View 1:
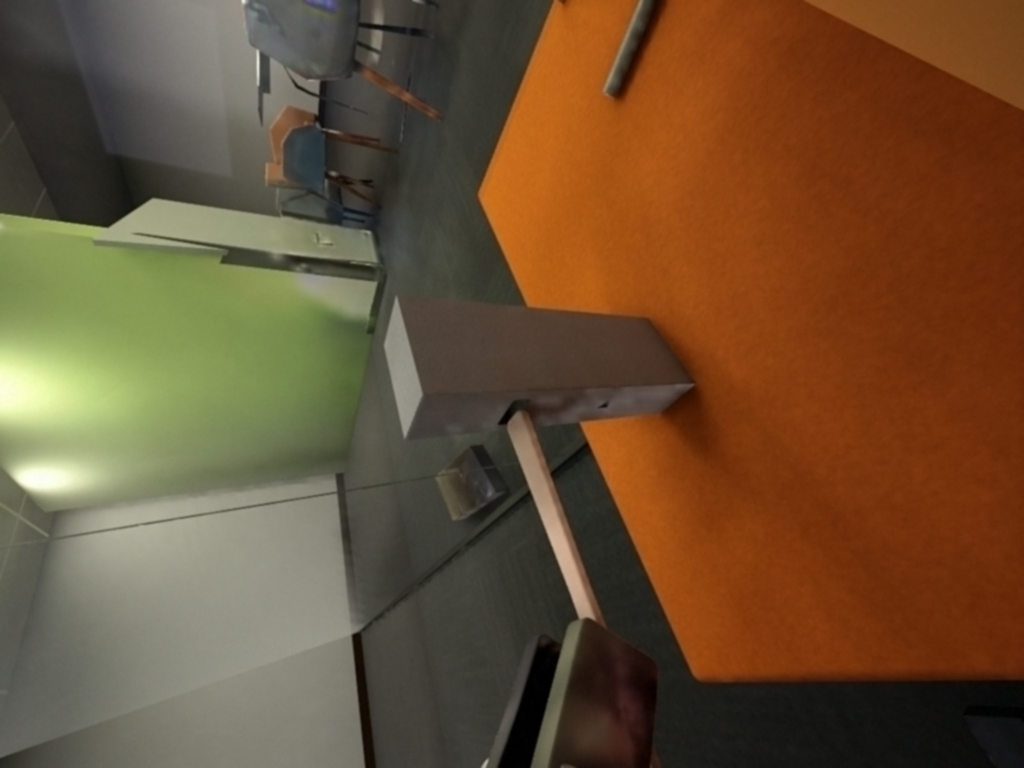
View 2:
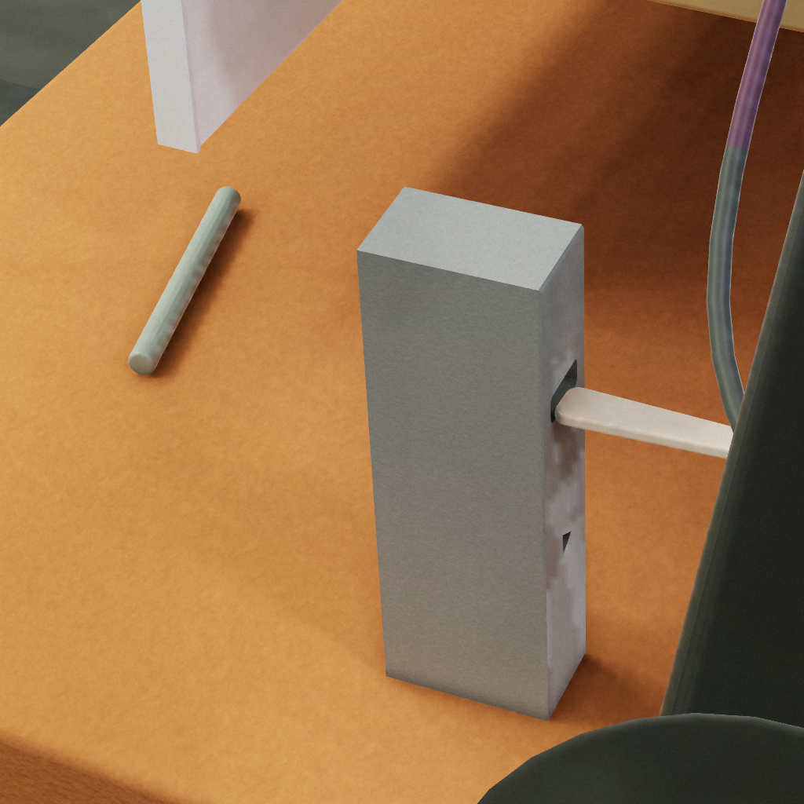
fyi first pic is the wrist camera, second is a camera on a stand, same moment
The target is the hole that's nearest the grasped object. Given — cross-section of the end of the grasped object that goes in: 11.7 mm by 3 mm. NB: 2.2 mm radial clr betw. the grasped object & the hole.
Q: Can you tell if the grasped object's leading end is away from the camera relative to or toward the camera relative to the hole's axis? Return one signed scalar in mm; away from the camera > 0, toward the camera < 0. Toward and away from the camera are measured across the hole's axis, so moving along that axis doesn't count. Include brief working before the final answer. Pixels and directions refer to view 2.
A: View 2: leading end at (560, 403), hole at (563, 391)
View 1: leading end at (515, 416), hole at (513, 412)
Let g be the gap along the axis, d the offset away from view 2's camera, and s the offset downward in view 2
s ≈ 2.8 mm
In view 2 it looks 0.0 mm out along the axis: 0.96 g + 0.29 d = 0.0
In view 1 it looks 0.1 mm across the axis (right is positive): 0.97 d + 0.24 s = 0.1
Solving: g = 0.2 mm, d = -0.6 mm
=> -0.6
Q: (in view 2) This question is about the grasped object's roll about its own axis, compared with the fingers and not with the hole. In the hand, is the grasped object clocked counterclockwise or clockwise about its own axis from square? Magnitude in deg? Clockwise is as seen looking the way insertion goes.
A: Clockwise, 3 degrees
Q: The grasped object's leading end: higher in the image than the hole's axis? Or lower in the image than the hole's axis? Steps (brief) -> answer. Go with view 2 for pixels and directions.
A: Leading end at (560, 403), hole at (563, 391)
Gap along the axis ≈ 0.1 mm
Pushed straight in, it lands at (560, 403)
Its miss has a component of 12.6 px down in the image
Scale that way ≈ 4.53 px/mm
Offset = 12.6 / 4.53 = 2.8 mm
=> Lower
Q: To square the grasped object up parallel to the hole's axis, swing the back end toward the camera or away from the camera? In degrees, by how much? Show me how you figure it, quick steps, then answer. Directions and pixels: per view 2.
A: If it were straight, the grasped object would be seen about 73° from end-on
It's seen about 72° from end-on
Its back end leans 73 - 72 = 1° toward the camera, so its leading end points away from the camera
=> Away, 1 degree
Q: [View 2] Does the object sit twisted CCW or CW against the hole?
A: It sits twisted 3° CW.
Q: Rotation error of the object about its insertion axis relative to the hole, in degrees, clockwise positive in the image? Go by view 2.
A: +3
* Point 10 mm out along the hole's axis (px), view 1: (523, 436)
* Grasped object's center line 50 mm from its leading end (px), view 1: (568, 558)
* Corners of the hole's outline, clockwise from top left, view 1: (513, 399), (532, 398), (513, 423), (496, 425)
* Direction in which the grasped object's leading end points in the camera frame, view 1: [-0.31, -0.80, 0.51]
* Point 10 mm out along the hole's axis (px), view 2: (606, 401)
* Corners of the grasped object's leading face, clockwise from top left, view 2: (570, 384), (570, 395), (551, 422), (551, 411)
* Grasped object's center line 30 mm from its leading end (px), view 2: (689, 433)
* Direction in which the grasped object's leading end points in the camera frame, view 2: [-0.91, -0.22, 0.36]
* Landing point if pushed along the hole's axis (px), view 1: (515, 415)
